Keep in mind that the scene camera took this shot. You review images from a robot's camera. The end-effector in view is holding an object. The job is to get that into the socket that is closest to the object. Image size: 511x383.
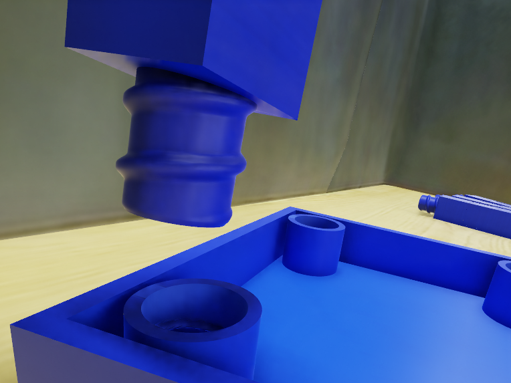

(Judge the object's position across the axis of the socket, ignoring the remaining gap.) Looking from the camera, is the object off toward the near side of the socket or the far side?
Near side
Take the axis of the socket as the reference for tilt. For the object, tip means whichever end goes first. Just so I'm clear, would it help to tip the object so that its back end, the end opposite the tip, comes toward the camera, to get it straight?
Yes
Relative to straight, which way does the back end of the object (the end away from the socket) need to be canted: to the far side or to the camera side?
Camera side
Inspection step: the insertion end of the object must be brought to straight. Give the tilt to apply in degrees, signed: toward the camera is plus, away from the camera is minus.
-5°
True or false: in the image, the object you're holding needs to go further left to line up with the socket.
False
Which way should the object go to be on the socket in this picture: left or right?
right
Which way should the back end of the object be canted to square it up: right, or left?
It should be canted left.
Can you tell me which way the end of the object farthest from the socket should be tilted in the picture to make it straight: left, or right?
Left
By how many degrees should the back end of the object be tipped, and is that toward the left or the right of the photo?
6°, toward the left.
